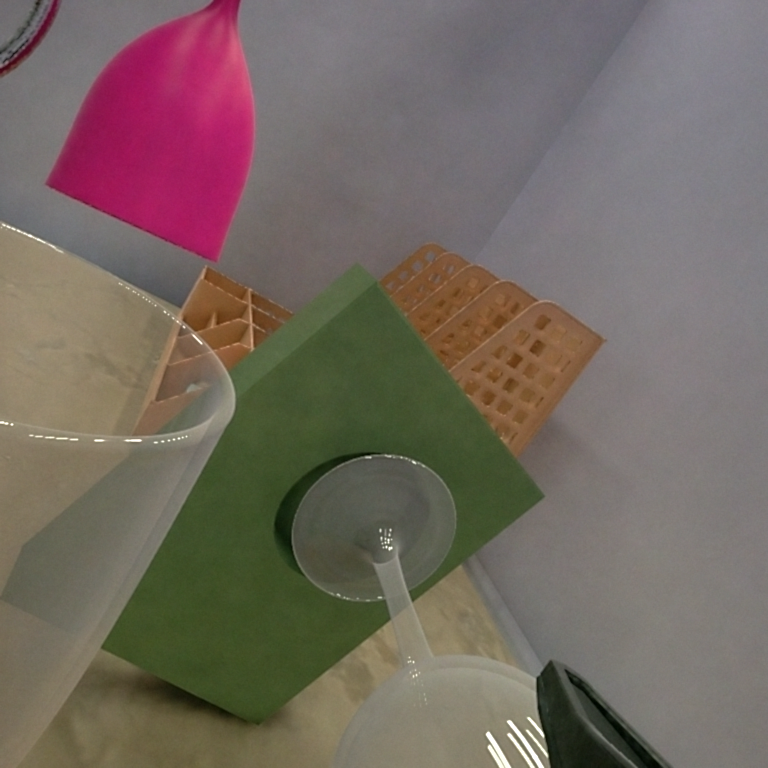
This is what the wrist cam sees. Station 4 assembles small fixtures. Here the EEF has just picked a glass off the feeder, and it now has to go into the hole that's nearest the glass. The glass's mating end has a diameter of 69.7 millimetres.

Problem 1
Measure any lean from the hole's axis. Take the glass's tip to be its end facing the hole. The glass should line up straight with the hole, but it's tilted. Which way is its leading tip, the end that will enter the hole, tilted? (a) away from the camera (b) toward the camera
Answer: a

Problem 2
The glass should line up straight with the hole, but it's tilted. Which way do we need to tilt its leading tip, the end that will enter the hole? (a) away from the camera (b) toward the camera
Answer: b

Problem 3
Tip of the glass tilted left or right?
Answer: Right

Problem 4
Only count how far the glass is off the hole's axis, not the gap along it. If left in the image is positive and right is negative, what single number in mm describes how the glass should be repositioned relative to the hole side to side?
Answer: +7 mm

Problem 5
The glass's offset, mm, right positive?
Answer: 7 mm

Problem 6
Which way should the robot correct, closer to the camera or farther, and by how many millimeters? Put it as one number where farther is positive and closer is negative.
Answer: +4 mm

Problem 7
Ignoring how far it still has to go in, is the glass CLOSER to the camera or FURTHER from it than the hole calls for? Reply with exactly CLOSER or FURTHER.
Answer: CLOSER

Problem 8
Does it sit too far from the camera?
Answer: No.
